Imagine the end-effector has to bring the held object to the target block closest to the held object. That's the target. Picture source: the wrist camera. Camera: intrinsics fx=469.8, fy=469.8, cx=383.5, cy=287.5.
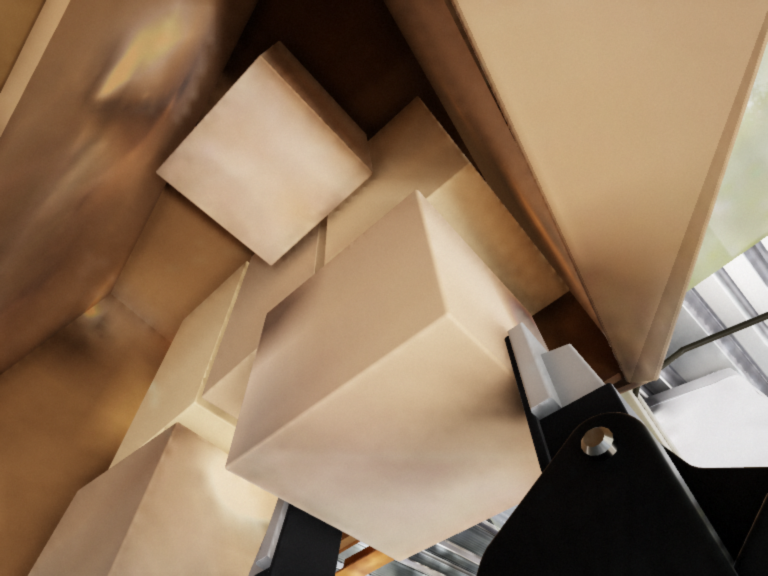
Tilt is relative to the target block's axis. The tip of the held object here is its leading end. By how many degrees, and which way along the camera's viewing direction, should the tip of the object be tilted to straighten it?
2.0° away from the camera

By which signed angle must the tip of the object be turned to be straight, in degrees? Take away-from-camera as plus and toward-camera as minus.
+2.0°

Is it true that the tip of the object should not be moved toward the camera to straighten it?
Yes

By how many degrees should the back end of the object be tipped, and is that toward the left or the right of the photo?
2.4°, toward the right.

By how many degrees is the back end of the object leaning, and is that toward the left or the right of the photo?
2.4°, toward the left.

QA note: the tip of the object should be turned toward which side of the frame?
Left

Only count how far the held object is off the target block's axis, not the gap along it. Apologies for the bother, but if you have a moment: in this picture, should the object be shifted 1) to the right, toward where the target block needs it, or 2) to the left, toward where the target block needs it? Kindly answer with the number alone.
1

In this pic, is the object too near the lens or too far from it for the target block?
Too far
